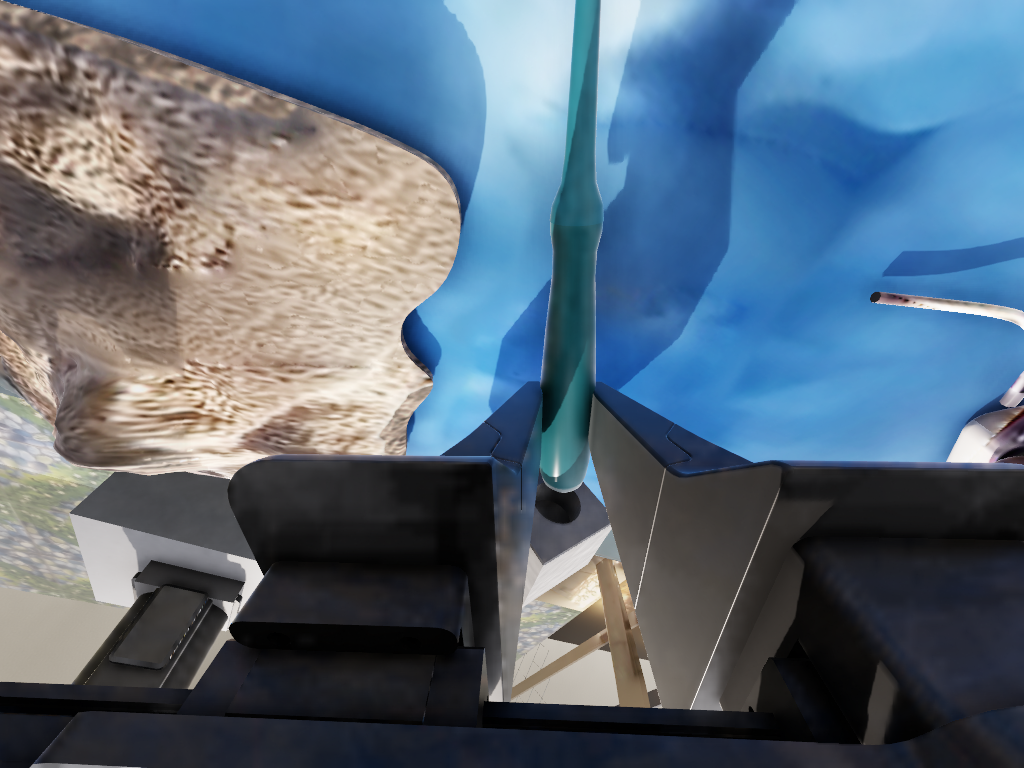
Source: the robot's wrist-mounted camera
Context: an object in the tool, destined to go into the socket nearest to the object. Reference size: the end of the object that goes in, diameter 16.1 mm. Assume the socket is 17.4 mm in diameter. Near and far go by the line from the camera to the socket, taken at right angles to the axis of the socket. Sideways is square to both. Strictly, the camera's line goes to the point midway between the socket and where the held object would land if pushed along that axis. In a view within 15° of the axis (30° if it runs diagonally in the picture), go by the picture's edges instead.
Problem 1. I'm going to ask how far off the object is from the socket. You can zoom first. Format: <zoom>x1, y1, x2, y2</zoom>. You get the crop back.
<zoom>440, 310, 670, 540</zoom>
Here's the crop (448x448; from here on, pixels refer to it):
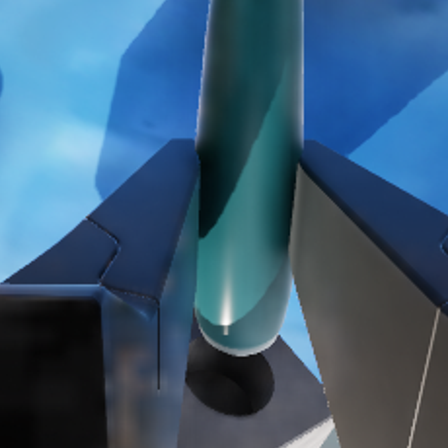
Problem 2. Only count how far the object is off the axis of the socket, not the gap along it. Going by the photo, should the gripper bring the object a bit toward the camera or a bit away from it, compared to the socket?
A bit away from the camera, 1 mm.
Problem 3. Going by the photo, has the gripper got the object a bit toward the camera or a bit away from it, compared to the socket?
A bit toward the camera, 1 mm.
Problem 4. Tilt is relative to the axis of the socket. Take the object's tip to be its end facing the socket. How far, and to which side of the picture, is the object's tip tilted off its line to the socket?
14° to the right
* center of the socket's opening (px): (228, 372)
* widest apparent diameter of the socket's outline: 98 px
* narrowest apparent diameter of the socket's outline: 76 px
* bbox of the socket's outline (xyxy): [181, 333, 274, 415]
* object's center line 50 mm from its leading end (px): (252, 76)
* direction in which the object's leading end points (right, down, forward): [0.04, 0.82, 0.57]
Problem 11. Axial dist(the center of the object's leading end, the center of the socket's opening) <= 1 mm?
no
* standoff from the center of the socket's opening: 12 mm
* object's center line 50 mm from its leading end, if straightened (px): (346, 93)
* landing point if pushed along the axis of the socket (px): (219, 372)
